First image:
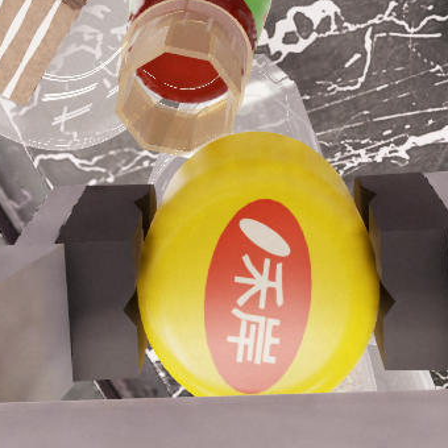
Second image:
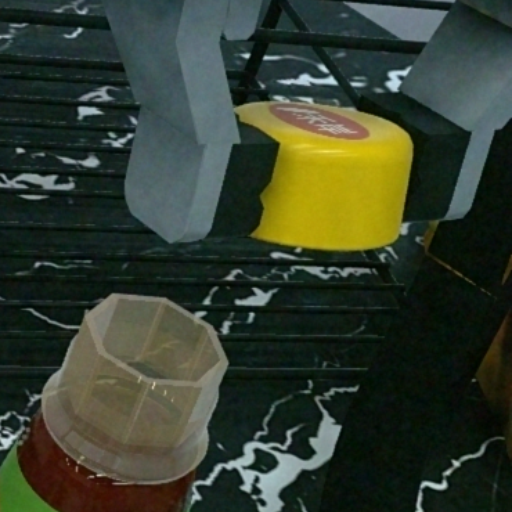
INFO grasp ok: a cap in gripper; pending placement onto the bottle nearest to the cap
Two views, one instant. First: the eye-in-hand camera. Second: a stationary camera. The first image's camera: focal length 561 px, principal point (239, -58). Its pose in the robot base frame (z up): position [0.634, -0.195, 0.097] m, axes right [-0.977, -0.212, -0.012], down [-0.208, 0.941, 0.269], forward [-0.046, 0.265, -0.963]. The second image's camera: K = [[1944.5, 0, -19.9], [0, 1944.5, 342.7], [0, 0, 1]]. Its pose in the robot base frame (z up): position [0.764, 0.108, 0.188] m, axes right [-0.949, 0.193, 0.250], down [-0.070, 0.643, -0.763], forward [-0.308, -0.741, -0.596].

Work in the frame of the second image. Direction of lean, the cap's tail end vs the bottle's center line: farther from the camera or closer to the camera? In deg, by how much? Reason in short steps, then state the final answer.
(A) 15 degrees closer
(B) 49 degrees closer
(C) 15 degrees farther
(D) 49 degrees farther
If it were straight, the cap would be seen about 60° from end-on
It's seen about 75° from end-on
Its tail end leans 75 - 60 = 15° farther from the camera, so its leading end points closer to the camera
=> C

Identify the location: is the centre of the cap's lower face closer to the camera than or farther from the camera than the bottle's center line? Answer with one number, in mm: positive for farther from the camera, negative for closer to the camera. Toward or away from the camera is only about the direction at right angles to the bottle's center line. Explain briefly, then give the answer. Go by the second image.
The second image: leading end at (302, 222), bottle at (156, 339)
The first image: leading end at (257, 234), bottle at (177, 103)
Let g be the gap along the axis, d the offset away from the second image's camera, and s the offset to the right in the second image
s ≈ 14.9 mm
In the second image it looks 26.5 mm out along the axis: 0.82 g + 0.57 d - 0.02 s = 26.5
In the first image it looks 16.5 mm out along the axis: 0.53 g - 0.73 d + 0.42 s = 16.5
Solving: g = 28.2 mm, d = 6.4 mm
=> 6.4

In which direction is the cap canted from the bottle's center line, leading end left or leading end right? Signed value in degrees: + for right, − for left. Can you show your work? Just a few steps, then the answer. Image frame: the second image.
Leading end at (302, 222)
10 mm back along its center line: (311, 163)
If it were straight, that would be at (324, 172)
The difference has a component of 15.0 px left
At about 6.26 px/mm, that's 15.0 / 6.26 = 2.4 mm
Its tail end leans asin(2.4 / 10) = 14° that way, so its leading end points right
=> 14
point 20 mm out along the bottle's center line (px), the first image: (163, 169)
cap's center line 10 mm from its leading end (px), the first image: (257, 266)
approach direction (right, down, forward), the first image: [0.01, -0.27, 0.96]
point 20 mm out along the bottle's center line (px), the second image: (193, 246)
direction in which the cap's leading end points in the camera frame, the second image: [-0.09, 0.94, 0.34]
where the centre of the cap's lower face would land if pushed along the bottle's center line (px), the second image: (246, 352)
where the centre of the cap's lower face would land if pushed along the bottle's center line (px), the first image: (254, 126)
